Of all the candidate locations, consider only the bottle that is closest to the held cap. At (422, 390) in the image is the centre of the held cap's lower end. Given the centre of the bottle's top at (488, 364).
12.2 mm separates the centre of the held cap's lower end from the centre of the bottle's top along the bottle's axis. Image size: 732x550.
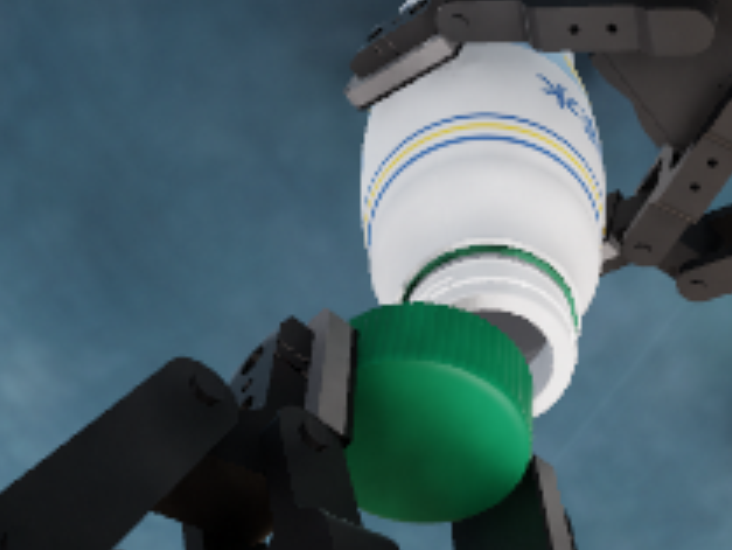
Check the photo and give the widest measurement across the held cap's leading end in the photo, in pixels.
221

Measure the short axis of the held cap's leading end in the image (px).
167

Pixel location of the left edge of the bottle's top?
(401, 363)

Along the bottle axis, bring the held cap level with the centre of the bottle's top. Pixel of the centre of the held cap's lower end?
(424, 354)

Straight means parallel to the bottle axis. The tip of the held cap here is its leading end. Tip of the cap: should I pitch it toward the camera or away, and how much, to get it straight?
Away, 3.0°

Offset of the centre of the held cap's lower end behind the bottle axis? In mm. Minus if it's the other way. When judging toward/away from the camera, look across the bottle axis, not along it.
-2.3

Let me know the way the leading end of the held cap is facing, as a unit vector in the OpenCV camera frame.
[0.05, -0.34, 0.94]

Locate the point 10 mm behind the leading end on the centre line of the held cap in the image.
(418, 424)

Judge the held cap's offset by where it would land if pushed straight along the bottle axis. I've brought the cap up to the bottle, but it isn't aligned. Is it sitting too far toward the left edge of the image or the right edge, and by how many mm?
The left edge, 12.7 mm

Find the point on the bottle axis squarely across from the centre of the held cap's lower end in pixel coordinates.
(489, 400)

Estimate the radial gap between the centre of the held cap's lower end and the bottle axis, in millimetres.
12.9
